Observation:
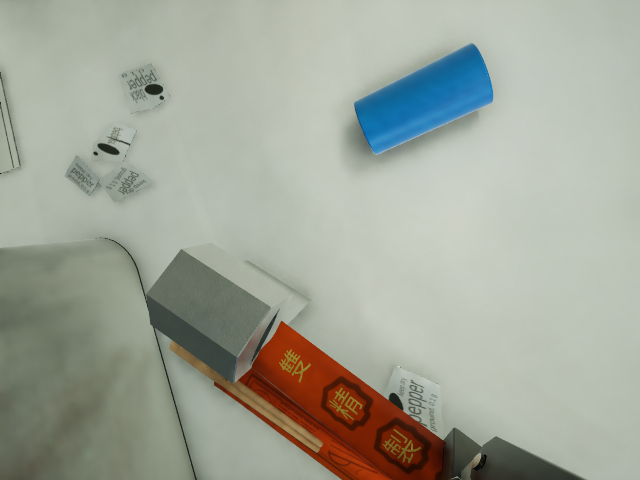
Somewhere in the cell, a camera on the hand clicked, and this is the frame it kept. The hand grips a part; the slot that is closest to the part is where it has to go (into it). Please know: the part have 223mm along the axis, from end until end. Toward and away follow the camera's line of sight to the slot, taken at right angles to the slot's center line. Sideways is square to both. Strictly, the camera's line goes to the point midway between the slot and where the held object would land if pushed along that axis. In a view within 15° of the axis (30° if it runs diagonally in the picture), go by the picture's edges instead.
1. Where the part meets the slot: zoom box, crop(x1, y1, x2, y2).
crop(210, 230, 460, 480)
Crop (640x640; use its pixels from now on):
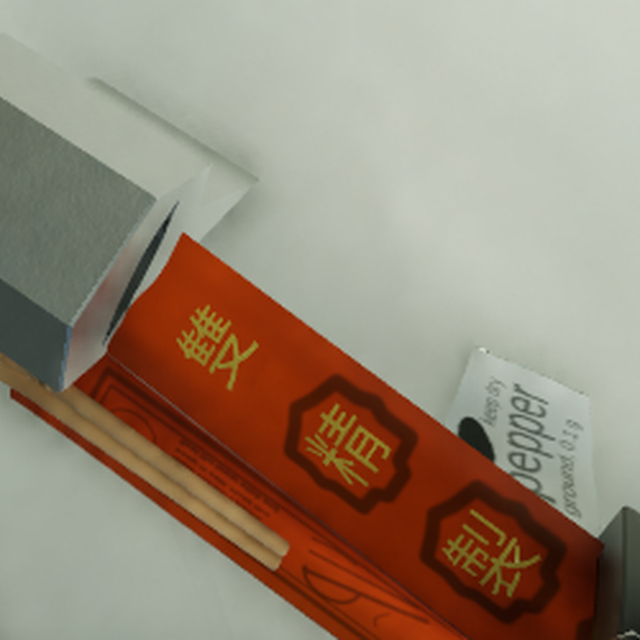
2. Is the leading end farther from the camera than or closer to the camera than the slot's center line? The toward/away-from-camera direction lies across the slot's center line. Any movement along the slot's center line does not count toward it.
closer
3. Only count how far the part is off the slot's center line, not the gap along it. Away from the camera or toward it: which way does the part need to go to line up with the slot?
away
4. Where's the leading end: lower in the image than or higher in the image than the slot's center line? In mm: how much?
2.2 mm lower
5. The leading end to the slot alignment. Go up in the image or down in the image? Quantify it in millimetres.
2.2 mm up
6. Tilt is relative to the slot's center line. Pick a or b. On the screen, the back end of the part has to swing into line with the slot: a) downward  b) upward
b
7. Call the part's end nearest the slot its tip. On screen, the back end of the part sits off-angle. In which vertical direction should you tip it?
Up
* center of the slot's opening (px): [139, 274]
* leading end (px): [140, 291]
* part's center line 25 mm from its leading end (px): [257, 381]
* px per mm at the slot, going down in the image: 5.9
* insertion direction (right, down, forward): [-0.84, -0.49, 0.22]
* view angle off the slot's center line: 78°
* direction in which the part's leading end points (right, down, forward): [-0.81, -0.54, 0.23]
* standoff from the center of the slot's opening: 2.9 mm
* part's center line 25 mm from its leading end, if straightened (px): [262, 373]
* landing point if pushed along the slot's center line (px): [126, 282]
